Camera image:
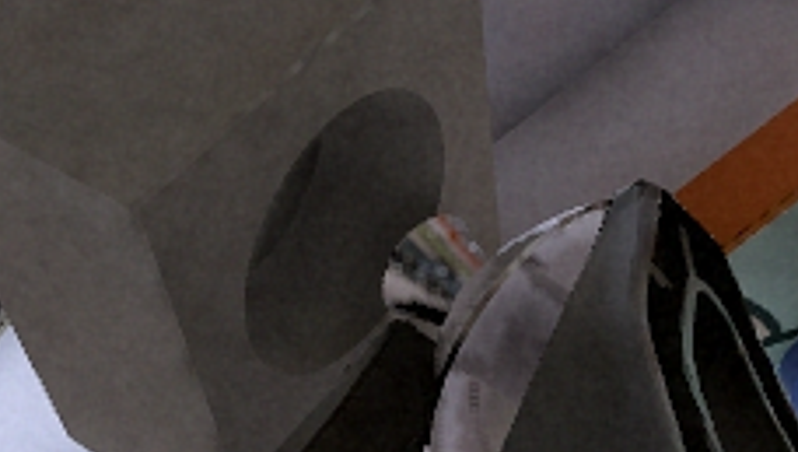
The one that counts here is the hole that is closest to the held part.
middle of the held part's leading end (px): (421, 262)
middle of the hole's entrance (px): (352, 234)
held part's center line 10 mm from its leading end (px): (482, 305)
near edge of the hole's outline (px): (274, 195)
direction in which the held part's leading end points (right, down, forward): [-0.71, -0.44, 0.55]
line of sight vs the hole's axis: 60 deg
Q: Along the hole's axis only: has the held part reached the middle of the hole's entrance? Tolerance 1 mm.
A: no
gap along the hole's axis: 9.3 mm
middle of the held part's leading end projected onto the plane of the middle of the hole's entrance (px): (357, 230)
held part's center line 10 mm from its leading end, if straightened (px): (493, 298)
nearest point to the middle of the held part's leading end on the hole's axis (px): (416, 266)
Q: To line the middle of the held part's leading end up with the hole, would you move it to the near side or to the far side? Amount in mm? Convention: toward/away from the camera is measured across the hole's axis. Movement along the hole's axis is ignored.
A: 0.5 mm to the near side
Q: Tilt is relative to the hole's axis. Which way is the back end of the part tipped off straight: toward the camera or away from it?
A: The back end is tipped toward the camera.
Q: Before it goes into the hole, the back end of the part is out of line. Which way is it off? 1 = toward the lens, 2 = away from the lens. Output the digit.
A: 1
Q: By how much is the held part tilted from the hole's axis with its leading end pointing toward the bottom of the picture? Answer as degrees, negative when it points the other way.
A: -7
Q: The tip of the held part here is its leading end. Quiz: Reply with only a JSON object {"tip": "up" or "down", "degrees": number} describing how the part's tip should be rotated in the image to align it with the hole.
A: {"tip": "down", "degrees": 7}
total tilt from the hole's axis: 11 deg
